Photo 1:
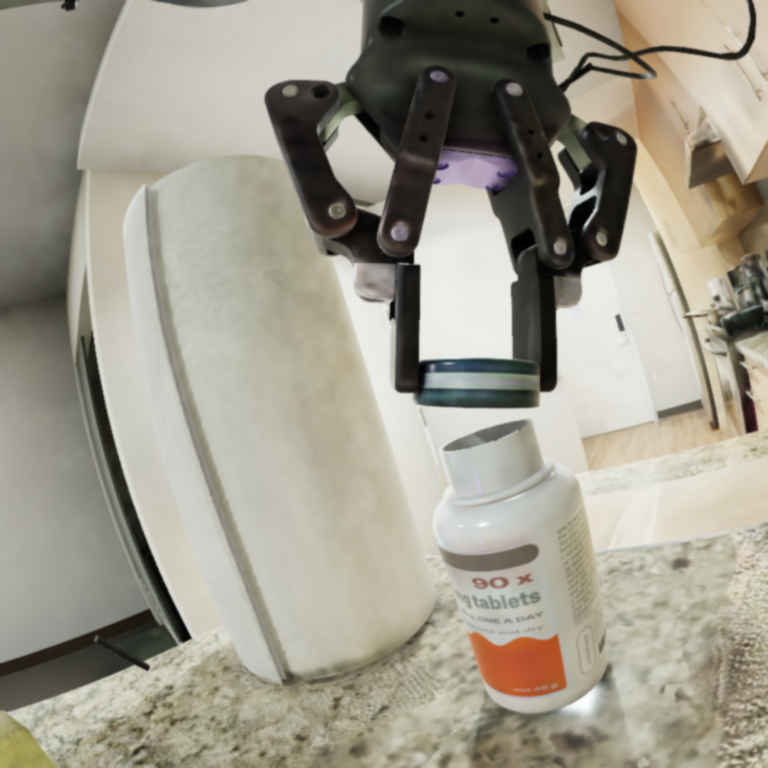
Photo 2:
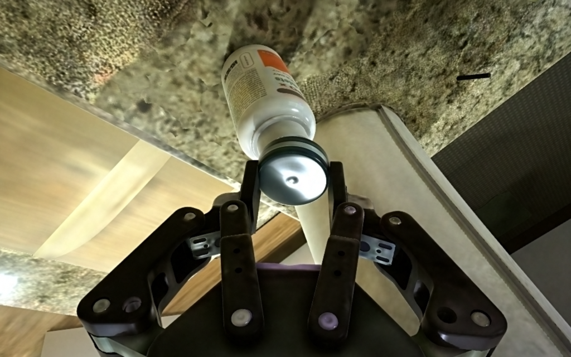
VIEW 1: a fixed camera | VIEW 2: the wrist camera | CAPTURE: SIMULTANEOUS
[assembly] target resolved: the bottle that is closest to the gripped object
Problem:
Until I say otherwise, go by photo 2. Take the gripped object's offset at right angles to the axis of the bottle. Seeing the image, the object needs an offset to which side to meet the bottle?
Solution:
The left
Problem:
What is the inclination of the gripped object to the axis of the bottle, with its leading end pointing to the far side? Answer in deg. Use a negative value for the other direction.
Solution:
9
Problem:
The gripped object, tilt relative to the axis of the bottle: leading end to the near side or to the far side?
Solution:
Far side
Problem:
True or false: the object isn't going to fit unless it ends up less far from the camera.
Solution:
False
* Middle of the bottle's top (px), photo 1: (485, 435)
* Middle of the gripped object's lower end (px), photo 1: (476, 405)
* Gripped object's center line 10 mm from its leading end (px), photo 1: (476, 373)
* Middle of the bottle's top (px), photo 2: (288, 156)
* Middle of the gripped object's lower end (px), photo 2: (293, 165)
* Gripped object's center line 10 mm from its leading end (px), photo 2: (292, 176)
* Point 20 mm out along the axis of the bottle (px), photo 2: (297, 179)
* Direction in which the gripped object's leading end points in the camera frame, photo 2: [0.07, -0.65, 0.75]
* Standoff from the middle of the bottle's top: 10 mm
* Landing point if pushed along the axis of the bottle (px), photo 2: (288, 154)
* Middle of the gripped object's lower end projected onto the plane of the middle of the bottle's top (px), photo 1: (485, 436)
